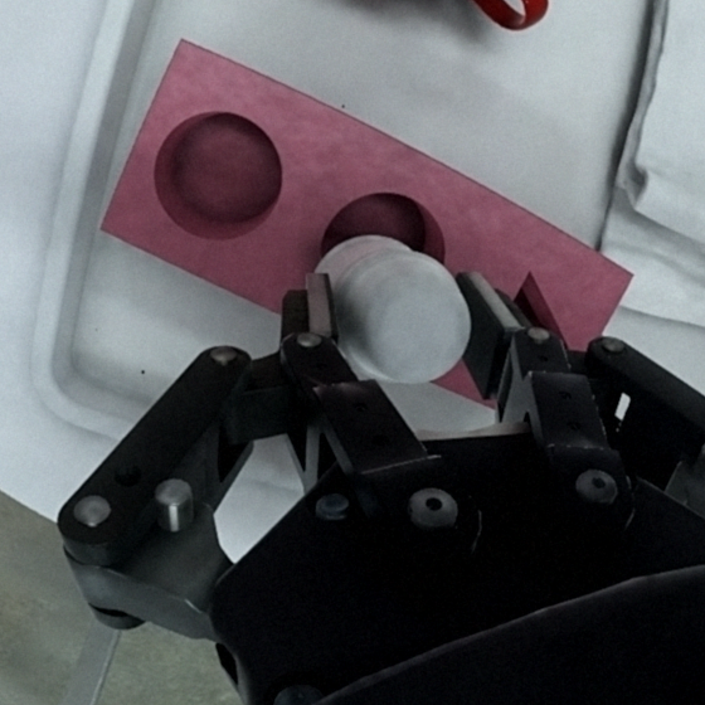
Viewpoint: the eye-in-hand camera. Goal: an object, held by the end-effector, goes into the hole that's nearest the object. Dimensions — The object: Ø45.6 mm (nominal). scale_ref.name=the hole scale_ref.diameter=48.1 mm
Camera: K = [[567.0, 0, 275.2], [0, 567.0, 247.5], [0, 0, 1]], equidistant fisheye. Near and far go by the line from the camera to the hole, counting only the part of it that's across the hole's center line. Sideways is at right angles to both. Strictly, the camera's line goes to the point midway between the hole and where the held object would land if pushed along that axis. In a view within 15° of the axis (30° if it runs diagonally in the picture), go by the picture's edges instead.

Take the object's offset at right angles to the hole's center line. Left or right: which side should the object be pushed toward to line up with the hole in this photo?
right
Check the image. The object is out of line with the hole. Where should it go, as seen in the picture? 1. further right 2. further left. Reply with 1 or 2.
1
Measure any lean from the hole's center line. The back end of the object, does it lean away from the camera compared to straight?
No
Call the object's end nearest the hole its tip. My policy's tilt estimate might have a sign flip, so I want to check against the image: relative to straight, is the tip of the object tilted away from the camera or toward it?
The tip is tilted away from the camera.
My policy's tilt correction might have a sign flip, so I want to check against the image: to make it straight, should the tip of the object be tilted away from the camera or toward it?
The tip should be tilted toward the camera.
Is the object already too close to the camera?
No
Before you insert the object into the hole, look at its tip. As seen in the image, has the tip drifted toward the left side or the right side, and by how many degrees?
The left side, 7.3 degrees
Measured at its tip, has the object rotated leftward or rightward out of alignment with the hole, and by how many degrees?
Leftward, 7.3°
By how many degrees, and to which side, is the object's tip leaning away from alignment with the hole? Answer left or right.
7.3 degrees, left
